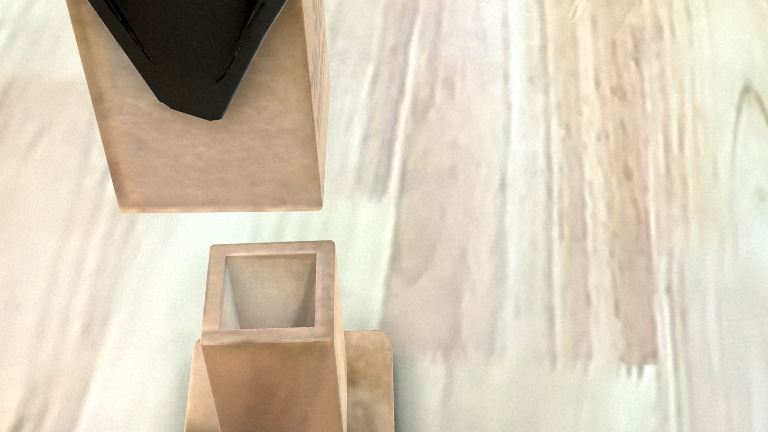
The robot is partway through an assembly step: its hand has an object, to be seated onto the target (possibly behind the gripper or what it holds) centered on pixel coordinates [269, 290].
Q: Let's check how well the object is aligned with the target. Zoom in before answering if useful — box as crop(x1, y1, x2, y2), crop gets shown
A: crop(0, 0, 400, 400)
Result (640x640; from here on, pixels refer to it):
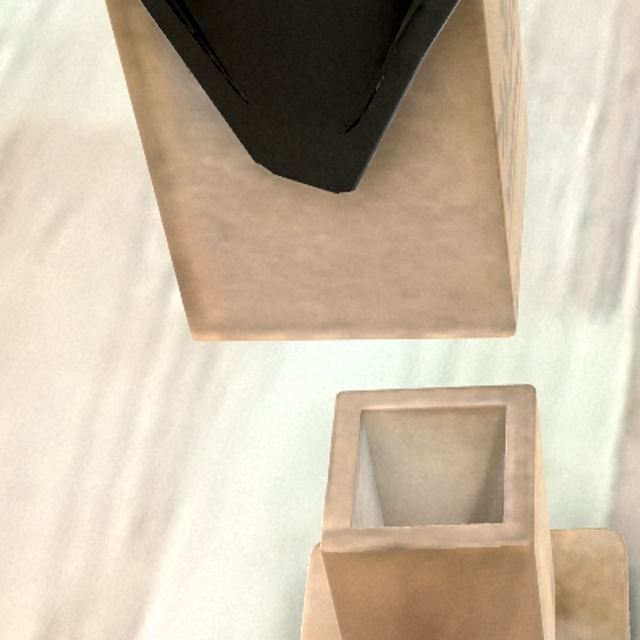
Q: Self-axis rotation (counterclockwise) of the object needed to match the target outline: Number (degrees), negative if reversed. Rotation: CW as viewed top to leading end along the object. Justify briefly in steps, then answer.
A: Across its leading end, its midline runs from (213, 234) to (523, 230)
Matched to the target, that would run from (212, 237) to (523, 227)
So it's rolled about 1° clockwise
So: 1
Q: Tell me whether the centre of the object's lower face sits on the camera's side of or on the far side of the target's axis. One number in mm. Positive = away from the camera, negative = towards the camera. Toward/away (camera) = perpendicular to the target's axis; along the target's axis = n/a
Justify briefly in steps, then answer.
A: Leading end at (368, 232), target at (430, 464)
Gap along the axis ≈ 33.6 mm
Pushed straight on, it lands at (395, 391)
Its miss has a component of 78.0 px away from the camera
Scale that way ≈ 5.01 px/mm
Offset = 78.0 / 5.01 = 15.6 mm
So: 15.6
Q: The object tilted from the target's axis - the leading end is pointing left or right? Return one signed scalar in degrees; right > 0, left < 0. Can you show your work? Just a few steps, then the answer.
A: Leading end at (368, 232)
10 mm back along its center line: (359, 179)
If it were straight, that would be at (359, 179)
The difference has a component of 0.4 px right
At about 7.35 px/mm, that's 0.4 / 7.35 = 0.1 mm
Its top leans asin(0.1 / 10) = 1° that way, so its leading end points left
So: -1
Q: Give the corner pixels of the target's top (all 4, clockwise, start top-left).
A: (334, 387), (538, 380), (535, 546), (316, 553)
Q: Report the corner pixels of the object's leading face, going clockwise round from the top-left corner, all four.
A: (234, 135), (529, 130), (516, 340), (190, 344)
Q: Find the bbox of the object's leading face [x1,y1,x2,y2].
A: [190, 130, 529, 344]
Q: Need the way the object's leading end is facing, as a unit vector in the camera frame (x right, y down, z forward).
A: [0.03, 0.69, 0.73]
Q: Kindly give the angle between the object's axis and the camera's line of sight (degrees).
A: 47
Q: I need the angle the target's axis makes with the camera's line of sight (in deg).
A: 40
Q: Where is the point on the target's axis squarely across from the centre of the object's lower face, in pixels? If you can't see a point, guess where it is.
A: (405, 306)
